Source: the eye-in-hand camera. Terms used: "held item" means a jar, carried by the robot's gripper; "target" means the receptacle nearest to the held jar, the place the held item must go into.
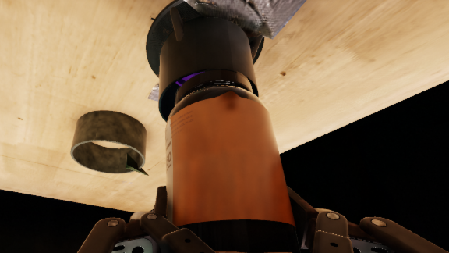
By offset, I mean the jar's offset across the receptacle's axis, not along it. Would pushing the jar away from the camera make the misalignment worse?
No

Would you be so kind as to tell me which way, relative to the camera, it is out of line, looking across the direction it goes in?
Toward the camera
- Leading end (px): [212, 97]
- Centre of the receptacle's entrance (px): [206, 107]
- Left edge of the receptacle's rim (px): [161, 112]
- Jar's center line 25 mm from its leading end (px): [215, 125]
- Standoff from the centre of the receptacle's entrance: 5 mm
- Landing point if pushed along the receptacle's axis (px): [211, 93]
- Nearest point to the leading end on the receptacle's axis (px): [207, 111]
